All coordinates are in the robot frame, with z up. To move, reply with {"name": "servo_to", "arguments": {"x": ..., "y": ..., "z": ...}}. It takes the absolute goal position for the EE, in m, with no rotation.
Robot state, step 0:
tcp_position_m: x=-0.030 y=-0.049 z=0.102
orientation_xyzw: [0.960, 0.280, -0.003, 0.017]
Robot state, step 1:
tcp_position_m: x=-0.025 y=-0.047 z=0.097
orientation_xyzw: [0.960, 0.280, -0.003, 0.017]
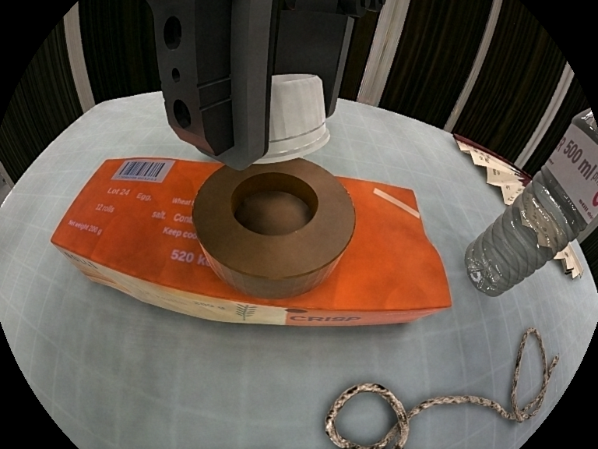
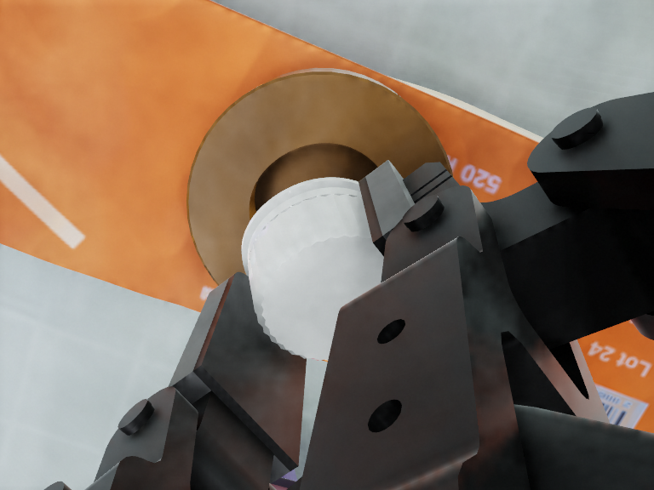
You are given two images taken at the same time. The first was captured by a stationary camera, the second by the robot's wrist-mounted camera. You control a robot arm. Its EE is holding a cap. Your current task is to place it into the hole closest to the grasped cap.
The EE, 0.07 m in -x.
{"name": "servo_to", "arguments": {"x": -0.095, "y": -0.047, "z": 0.097}}

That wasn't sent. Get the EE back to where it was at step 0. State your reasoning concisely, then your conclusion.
Now at x=-0.025 y=-0.047 z=0.097
Move by x=-0.005 y=-0.002 z=0.005
x: -0.025 - 0.005 = -0.030
y: -0.047 - 0.002 = -0.049
z: 0.097 + 0.005 = 0.102
So: {"name": "servo_to", "arguments": {"x": -0.030, "y": -0.049, "z": 0.102}}
